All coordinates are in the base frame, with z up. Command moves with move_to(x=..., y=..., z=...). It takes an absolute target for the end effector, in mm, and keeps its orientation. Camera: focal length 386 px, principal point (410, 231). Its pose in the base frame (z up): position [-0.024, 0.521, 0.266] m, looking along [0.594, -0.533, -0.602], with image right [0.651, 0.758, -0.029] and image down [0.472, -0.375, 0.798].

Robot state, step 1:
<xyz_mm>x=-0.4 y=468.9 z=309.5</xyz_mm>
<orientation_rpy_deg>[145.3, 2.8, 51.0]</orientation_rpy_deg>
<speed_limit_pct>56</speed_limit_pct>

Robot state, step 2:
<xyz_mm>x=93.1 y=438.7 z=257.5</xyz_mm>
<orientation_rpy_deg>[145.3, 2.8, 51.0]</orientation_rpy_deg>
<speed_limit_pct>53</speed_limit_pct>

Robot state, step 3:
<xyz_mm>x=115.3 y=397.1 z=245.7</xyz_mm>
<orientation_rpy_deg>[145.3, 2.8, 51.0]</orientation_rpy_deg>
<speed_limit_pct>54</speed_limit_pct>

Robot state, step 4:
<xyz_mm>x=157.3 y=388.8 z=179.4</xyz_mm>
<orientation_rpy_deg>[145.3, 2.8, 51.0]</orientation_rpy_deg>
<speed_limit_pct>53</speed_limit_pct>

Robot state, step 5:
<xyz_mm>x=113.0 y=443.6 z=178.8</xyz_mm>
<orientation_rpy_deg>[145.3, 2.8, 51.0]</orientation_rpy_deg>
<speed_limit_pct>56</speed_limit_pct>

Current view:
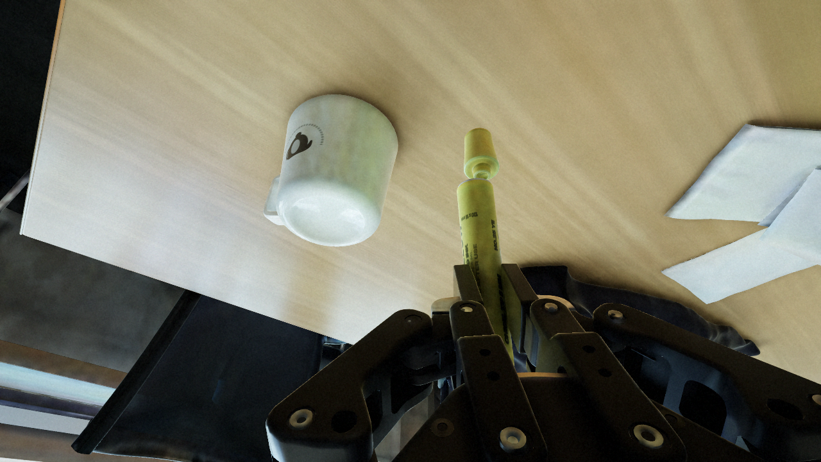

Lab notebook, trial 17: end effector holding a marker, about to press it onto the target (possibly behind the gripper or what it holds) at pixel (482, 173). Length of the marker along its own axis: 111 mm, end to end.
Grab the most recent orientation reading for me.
[145.3, 2.8, 51.0]

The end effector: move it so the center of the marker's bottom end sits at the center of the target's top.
move_to(x=115.5, y=447.4, z=169.7)
